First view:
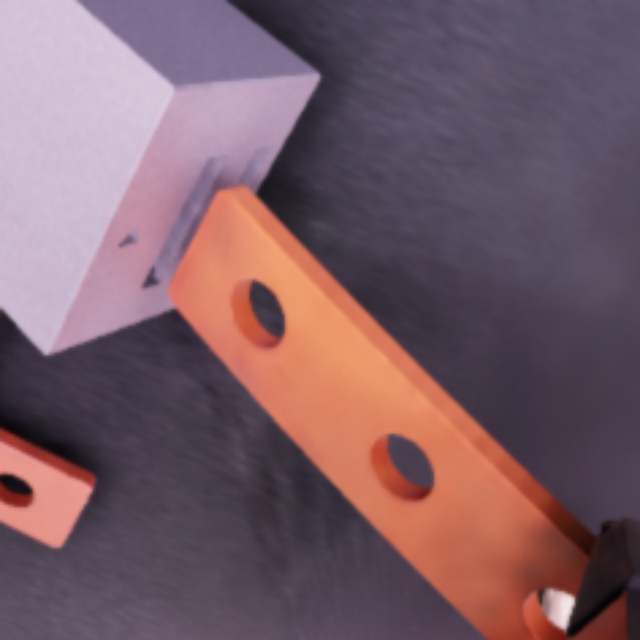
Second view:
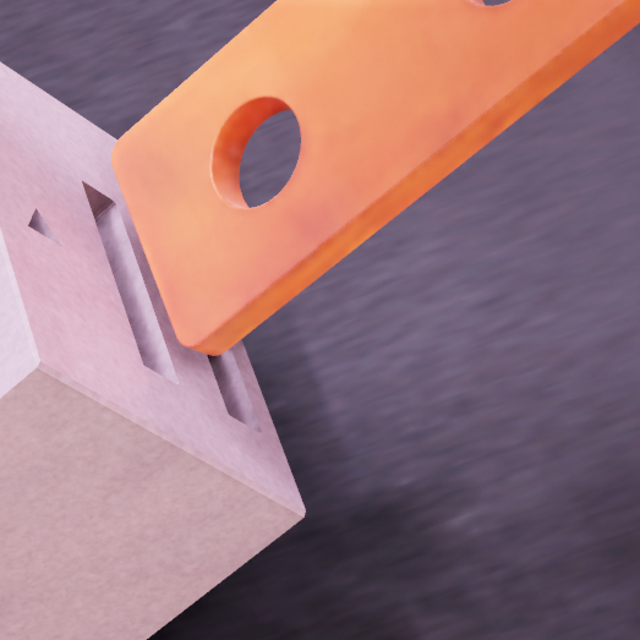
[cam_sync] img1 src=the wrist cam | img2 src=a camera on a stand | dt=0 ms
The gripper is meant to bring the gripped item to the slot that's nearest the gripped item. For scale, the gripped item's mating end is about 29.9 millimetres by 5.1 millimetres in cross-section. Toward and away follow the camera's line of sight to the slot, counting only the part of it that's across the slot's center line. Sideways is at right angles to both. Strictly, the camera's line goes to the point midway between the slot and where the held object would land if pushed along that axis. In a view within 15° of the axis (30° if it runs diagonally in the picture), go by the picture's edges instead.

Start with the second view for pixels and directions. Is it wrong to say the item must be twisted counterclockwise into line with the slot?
Yes
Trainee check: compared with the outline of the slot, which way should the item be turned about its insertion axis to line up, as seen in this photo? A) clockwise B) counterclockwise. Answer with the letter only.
A
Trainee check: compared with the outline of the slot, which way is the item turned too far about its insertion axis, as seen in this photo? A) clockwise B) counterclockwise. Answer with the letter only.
B
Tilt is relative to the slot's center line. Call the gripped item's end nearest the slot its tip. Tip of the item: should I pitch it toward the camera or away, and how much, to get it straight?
Toward, 6.0°
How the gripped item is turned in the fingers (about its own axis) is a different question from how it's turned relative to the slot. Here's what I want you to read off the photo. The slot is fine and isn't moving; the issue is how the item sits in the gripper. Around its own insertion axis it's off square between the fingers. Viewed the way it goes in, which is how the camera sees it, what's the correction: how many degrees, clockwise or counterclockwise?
9.9 degrees clockwise
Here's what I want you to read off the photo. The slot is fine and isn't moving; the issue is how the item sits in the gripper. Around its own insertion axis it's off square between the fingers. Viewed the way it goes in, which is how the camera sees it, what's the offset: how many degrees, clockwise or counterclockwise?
9.9 degrees counterclockwise
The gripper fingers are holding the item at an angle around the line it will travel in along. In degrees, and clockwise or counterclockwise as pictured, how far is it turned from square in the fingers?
9.9 degrees, counterclockwise
